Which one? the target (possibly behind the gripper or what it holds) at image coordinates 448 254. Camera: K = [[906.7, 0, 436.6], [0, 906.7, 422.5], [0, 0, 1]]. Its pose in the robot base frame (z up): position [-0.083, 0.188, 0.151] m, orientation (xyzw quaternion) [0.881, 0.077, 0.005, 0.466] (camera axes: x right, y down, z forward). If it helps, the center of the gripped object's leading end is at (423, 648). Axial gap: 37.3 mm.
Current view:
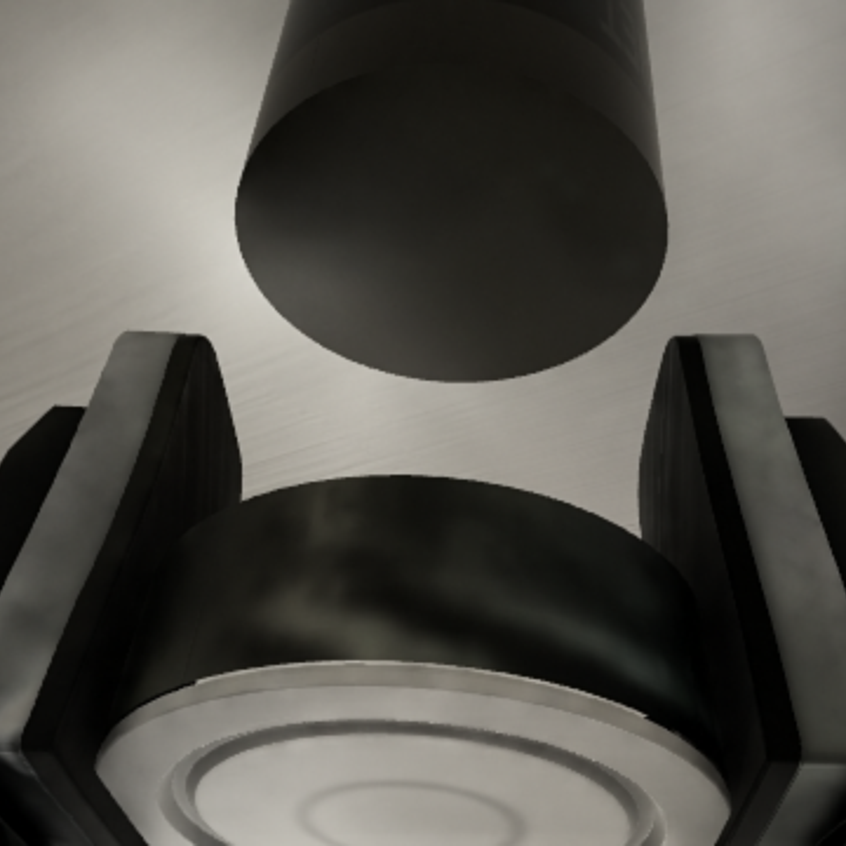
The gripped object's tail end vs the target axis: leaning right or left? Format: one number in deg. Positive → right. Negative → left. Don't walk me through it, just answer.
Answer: 0
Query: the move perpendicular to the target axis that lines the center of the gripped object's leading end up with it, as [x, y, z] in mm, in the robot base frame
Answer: [-0.8, 3.4, 0.0]
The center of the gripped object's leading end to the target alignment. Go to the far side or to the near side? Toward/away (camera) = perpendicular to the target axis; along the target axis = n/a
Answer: near side
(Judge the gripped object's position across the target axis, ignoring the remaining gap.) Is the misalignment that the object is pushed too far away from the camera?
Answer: Yes
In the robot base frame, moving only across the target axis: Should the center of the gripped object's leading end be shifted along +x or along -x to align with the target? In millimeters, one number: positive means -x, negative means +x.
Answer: 1
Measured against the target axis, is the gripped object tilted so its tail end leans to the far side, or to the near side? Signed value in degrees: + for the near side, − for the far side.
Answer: 8
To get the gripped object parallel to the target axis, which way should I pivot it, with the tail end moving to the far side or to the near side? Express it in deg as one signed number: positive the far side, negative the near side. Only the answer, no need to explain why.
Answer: 8
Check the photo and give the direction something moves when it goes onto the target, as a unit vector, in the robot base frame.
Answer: [0.00, 0.00, -1.00]
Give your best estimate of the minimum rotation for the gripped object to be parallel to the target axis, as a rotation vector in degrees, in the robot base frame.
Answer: [8, 1, 0]
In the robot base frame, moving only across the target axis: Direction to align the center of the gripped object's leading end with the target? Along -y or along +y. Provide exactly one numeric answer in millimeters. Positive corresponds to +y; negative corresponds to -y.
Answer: 3
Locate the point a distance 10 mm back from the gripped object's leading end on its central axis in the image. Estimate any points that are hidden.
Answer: (413, 783)
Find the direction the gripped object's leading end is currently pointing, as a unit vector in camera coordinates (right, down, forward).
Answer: [0.06, -0.73, 0.68]
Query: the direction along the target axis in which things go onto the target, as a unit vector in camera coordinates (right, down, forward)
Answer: [0.06, -0.82, 0.57]
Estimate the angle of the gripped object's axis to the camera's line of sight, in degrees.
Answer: 61 degrees
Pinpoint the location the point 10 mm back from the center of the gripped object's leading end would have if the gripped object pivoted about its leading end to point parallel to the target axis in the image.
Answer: (413, 790)
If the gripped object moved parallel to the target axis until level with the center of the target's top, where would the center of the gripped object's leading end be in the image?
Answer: (451, 280)
